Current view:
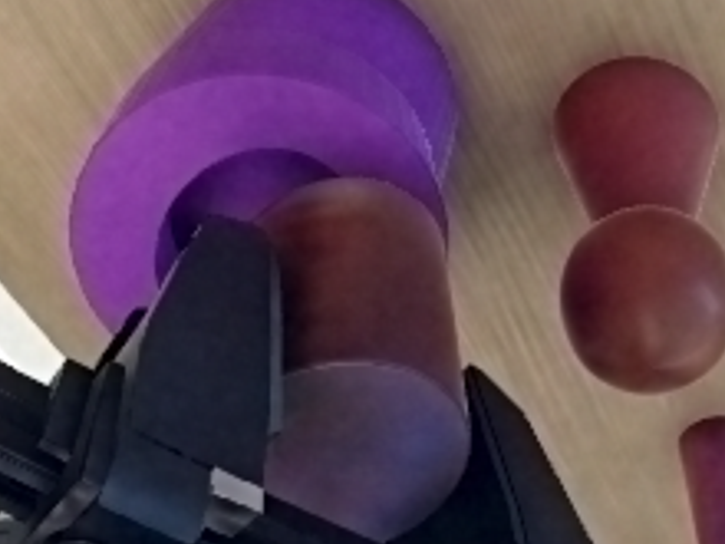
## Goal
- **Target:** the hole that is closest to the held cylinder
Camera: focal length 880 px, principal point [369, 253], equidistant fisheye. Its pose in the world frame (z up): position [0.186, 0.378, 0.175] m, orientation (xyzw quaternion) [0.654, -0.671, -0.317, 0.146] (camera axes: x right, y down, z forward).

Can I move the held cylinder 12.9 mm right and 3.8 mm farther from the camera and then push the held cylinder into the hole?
Not yet. That move goes the wrong way. Tilt the held cylinder's back end 6° closer to the camera, pivoting on its leading end. Move the held cylinder 12.9 mm left and 3.8 mm farther from the camera. Then push it straight in.

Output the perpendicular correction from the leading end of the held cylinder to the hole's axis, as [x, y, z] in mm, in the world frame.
[-1.0, 12.9, 3.7]

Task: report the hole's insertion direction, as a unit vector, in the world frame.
[-0.11, 0.27, -0.96]

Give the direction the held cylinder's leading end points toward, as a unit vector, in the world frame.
[-0.02, 0.24, -0.97]

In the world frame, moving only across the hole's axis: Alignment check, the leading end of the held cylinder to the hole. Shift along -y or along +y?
+y
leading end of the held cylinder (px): [331, 282]
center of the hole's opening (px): [256, 255]
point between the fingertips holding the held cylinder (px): [333, 342]
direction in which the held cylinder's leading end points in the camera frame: [-0.02, -0.60, 0.80]
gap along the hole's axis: 13.1 mm
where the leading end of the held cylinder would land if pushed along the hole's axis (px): [330, 241]
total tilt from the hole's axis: 6°
